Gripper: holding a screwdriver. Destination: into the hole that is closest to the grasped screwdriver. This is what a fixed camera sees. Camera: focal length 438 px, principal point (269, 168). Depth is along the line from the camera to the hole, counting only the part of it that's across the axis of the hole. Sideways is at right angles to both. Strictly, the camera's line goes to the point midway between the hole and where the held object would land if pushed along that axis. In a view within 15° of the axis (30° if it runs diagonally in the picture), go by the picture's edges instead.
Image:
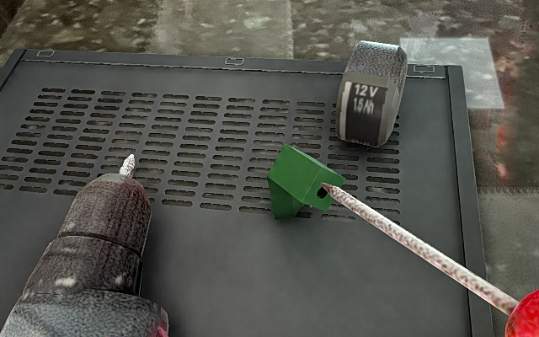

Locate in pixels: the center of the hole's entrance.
(322, 192)

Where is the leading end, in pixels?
(321, 183)

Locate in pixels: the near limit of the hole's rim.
(318, 190)

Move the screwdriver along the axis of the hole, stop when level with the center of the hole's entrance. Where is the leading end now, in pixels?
(315, 179)

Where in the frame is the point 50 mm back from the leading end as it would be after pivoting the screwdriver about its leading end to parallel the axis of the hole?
(413, 246)

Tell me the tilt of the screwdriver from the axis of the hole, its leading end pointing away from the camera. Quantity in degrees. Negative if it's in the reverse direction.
3

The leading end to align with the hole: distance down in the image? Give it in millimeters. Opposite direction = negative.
3.2

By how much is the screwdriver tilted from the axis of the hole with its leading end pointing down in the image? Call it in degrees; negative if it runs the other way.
1

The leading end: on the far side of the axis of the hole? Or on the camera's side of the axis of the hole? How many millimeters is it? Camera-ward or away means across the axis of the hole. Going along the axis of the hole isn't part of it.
Camera's side, 9.2 mm

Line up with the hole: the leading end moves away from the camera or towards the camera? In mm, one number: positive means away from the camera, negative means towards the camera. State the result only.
9.2
